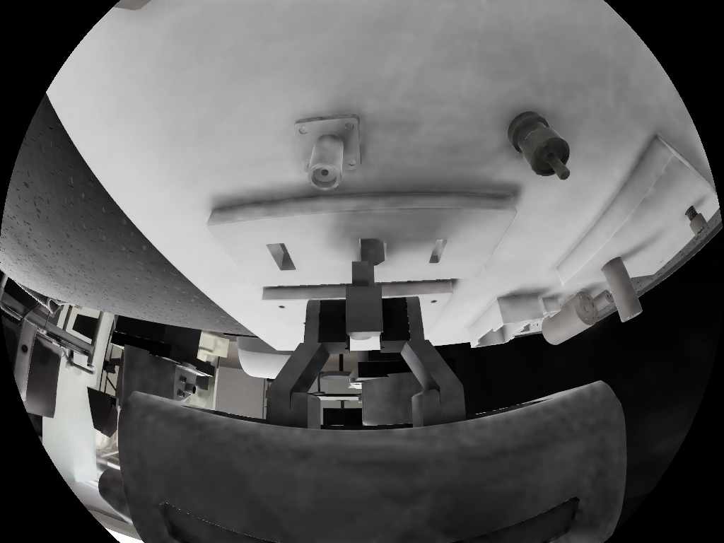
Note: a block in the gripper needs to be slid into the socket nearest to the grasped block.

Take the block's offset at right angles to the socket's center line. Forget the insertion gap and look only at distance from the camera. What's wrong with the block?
Too far from the camera.
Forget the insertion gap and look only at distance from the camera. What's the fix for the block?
Move it toward the camera.
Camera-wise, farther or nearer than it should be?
Farther
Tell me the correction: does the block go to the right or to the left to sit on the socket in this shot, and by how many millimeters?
To the right, 4.2 millimeters
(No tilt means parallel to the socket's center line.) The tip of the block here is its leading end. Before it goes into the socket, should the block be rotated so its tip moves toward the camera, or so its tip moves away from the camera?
It should be rotated so its tip moves away from the camera.
